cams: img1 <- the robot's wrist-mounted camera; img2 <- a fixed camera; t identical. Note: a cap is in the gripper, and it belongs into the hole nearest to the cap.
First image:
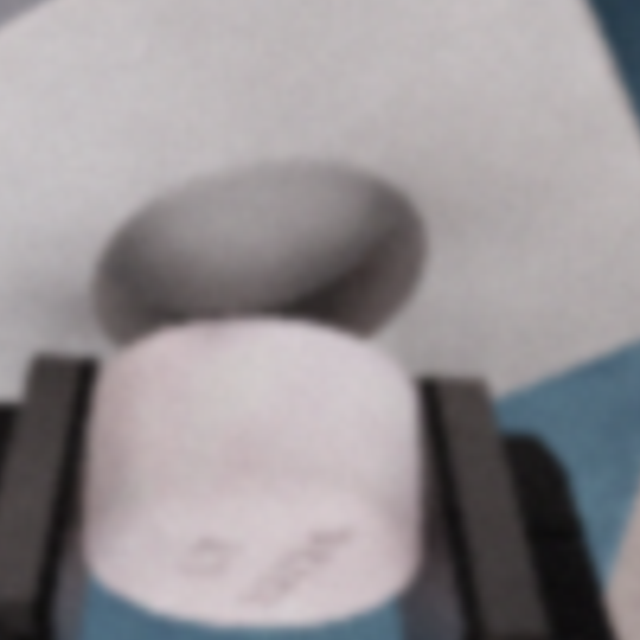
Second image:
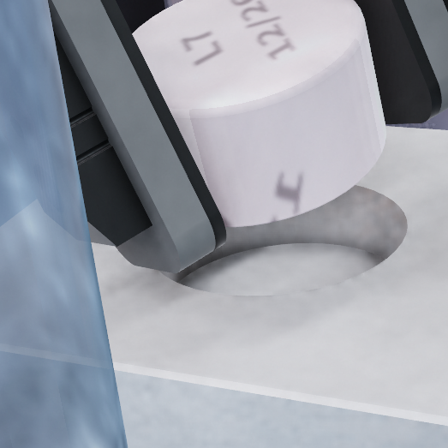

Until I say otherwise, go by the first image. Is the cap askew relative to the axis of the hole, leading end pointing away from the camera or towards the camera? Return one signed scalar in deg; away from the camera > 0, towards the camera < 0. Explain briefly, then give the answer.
Leading end at (253, 407)
10 mm back along its center line: (251, 496)
If it were straight, that would be at (271, 491)
The difference has a component of 2.7 px away from the camera
At about 5.38 px/mm, that's 2.7 / 5.38 = 0.5 mm
Its tail end leans asin(0.5 / 10) = 3° that way, so its leading end points towards the camera
Final answer: -3

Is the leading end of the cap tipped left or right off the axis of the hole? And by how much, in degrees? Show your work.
Leading end at (253, 407)
10 mm back along its center line: (251, 496)
If it were straight, that would be at (271, 491)
The difference has a component of 20.2 px left
At about 10.44 px/mm, that's 20.2 / 10.44 = 1.9 mm
Its tail end leans asin(1.9 / 10) = 11° that way, so its leading end points right
Final answer: right, 11 degrees

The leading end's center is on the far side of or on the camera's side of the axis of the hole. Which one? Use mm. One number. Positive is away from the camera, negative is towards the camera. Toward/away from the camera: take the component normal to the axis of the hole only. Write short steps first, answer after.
The first image: leading end at (253, 407), hole at (259, 281)
The second image: leading end at (263, 153), hole at (277, 233)
Let g be the gap along the axis, d the offset away from the first image's camera, and s the offset to the right in the first image
s ≈ -3.2 mm
In the first image it looks 12.1 mm out along the axis: 0.77 g + 0.64 d + 0.01 s = 12.1
In the second image it looks 10.5 mm out along the axis: 0.9 g - 0.32 d + 0.29 s = 10.5
Solving: g = 13.6 mm, d = 2.6 mm
Final answer: 2.6
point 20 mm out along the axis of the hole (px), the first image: (294, 439)
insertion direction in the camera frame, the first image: [-0.11, -0.80, 0.59]
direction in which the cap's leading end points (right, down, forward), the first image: [0.07, -0.85, 0.52]
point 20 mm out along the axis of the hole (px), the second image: (261, 95)
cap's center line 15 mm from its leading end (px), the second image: (238, 52)
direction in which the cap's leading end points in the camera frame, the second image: [0.23, 0.78, 0.58]
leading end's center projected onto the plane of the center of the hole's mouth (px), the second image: (273, 247)
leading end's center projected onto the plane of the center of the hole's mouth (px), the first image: (232, 303)
